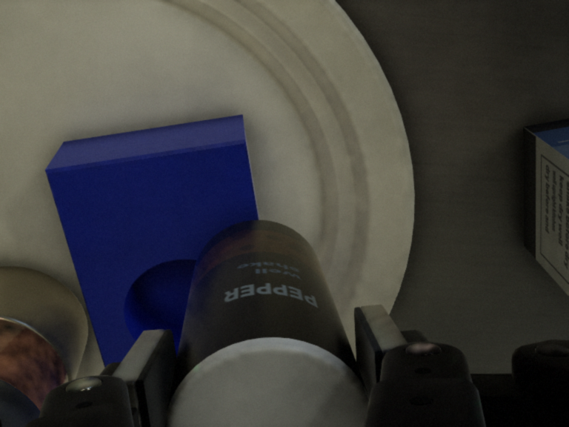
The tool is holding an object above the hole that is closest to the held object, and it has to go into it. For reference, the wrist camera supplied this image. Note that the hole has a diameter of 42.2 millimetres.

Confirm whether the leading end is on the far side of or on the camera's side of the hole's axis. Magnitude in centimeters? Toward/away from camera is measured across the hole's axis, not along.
Camera's side, 2.5 cm
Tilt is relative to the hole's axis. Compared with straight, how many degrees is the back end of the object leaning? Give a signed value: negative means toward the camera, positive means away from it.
-10°
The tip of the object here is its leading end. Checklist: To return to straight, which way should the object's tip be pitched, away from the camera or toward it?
The tip should be pitched 10° toward the camera.
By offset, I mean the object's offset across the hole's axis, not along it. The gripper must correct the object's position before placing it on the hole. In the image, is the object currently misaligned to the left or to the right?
To the right
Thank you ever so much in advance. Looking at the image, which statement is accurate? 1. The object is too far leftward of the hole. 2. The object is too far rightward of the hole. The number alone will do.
2
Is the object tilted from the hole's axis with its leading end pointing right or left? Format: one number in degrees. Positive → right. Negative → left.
2
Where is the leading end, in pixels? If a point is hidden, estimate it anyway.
(257, 281)
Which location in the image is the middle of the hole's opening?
(185, 312)
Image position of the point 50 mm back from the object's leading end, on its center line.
(263, 354)
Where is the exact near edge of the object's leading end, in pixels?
(259, 219)
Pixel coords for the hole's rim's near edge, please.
(184, 259)
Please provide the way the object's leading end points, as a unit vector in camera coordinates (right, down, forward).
[-0.07, -0.25, 0.97]
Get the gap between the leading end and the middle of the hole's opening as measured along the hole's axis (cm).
2.2 cm
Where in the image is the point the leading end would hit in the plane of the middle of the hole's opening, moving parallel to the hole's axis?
(254, 248)
